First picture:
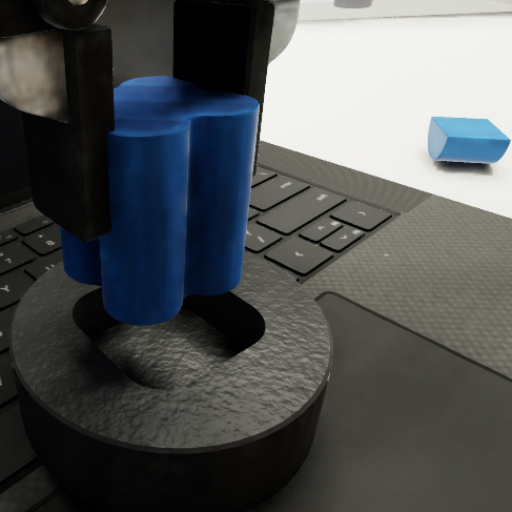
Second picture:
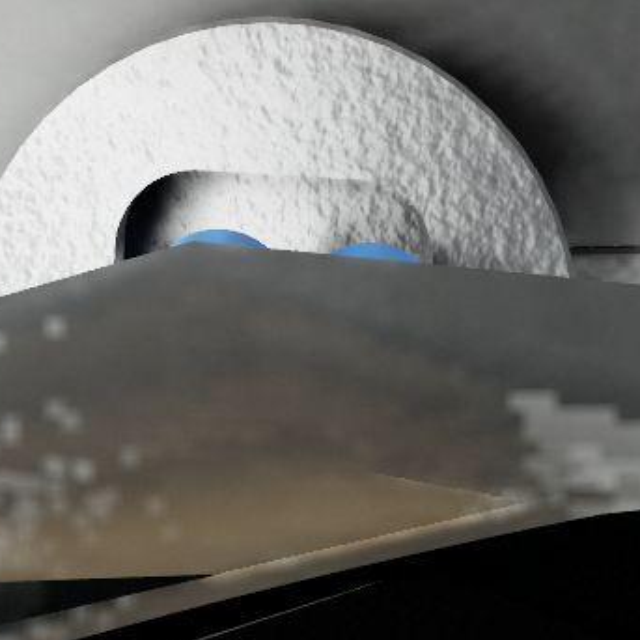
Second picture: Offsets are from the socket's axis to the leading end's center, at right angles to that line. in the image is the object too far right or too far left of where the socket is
too far right
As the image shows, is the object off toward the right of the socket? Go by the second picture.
Yes
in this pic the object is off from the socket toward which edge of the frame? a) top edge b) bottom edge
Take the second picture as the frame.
b
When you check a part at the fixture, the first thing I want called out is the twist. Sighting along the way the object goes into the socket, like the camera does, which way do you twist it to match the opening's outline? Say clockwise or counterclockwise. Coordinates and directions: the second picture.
counterclockwise
